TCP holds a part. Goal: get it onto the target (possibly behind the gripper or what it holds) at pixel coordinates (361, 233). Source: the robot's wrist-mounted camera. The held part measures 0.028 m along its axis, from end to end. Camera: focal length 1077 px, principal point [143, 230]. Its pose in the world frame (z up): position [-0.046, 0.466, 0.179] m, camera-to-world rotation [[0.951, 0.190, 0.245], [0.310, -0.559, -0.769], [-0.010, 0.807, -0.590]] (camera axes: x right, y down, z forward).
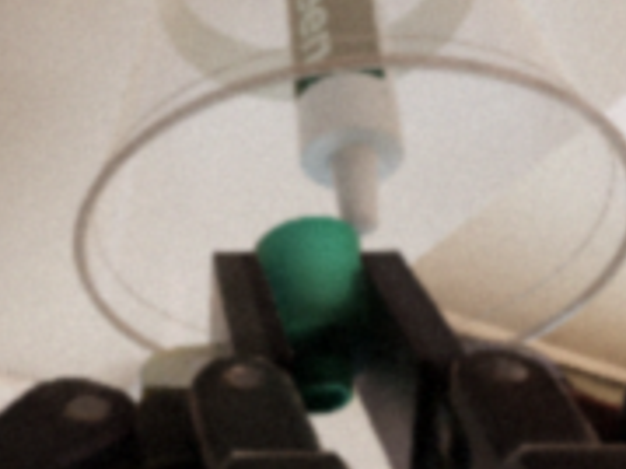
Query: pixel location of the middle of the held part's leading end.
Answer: [305, 246]

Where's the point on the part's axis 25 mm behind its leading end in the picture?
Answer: [317, 385]

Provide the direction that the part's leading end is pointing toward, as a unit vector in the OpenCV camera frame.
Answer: [0.01, -0.81, 0.59]

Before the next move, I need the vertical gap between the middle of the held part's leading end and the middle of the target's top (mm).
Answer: 2.9 mm

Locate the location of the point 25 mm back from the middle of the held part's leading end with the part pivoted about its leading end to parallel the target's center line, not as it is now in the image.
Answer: [318, 385]

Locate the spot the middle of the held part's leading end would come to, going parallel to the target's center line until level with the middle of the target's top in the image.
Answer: [303, 231]

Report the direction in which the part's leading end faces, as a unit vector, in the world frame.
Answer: [0.00, 0.00, -1.00]

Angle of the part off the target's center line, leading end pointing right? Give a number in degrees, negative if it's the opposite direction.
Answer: 0

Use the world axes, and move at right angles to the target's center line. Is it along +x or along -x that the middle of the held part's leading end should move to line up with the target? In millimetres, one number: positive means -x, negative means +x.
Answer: -9.2

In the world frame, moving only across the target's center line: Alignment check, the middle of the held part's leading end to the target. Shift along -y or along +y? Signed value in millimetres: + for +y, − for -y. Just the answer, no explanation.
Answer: 2.6

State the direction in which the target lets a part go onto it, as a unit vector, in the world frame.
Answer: [0.00, 0.00, -1.00]

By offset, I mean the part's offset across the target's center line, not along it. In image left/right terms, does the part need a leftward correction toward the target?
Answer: No

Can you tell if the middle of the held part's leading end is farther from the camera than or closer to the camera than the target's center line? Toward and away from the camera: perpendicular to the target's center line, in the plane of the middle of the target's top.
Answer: closer

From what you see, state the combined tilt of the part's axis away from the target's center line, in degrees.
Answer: 0°
